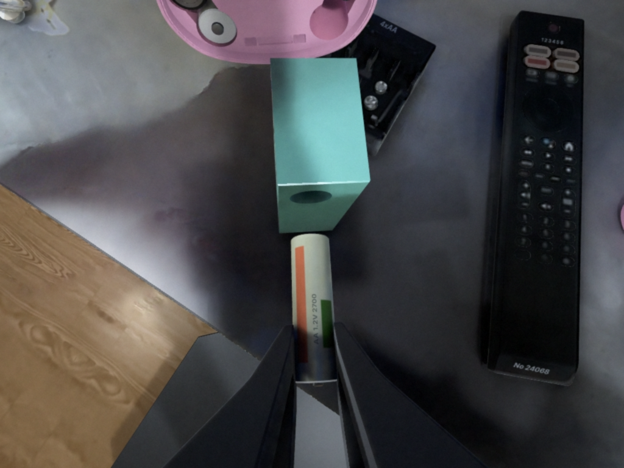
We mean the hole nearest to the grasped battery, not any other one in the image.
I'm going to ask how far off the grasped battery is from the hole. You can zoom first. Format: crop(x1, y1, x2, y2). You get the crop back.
crop(160, 130, 410, 380)
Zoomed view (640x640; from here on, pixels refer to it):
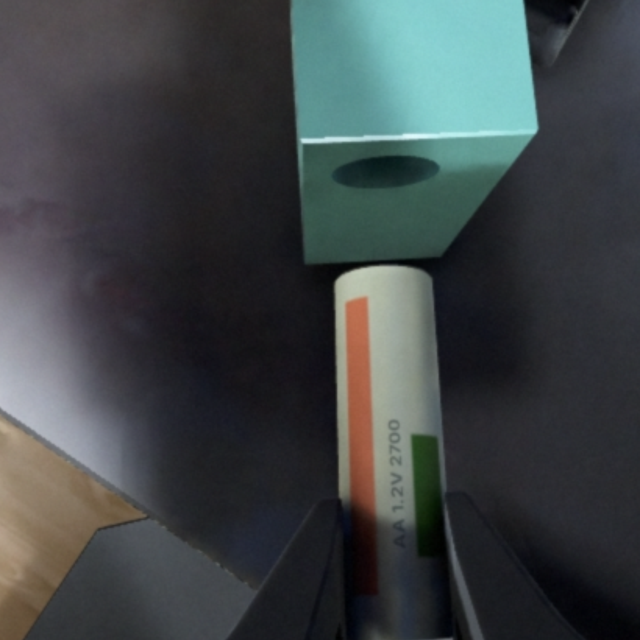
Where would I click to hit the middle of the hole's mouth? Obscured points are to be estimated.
(385, 173)
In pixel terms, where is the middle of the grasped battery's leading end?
(383, 278)
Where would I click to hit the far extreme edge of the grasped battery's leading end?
(384, 295)
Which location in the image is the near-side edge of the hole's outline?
(384, 155)
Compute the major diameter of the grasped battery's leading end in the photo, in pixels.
97 px
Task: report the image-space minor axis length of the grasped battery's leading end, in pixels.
35 px
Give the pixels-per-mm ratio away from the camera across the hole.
1.8
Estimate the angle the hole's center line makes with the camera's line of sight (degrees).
72.9°
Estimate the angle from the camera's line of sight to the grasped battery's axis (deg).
69.0°
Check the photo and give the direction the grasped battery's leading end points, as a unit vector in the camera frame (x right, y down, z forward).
[-0.04, -0.93, 0.37]
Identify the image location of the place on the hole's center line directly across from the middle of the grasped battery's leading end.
(394, 288)
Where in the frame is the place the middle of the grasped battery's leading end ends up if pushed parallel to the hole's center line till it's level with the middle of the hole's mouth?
(373, 154)
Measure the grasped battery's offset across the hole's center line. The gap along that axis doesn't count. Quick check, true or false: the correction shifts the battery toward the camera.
False
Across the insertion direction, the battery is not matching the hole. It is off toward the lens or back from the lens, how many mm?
Toward the lens, 9.8 mm.
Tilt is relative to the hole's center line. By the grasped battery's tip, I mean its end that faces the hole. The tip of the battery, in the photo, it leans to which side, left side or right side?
right
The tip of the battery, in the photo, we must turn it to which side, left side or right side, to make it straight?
left
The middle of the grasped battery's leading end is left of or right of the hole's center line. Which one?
left
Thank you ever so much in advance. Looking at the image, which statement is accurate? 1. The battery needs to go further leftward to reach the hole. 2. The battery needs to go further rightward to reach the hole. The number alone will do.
2
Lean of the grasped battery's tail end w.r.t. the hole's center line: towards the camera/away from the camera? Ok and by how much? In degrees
towards, 11.2°
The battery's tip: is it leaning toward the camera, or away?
away
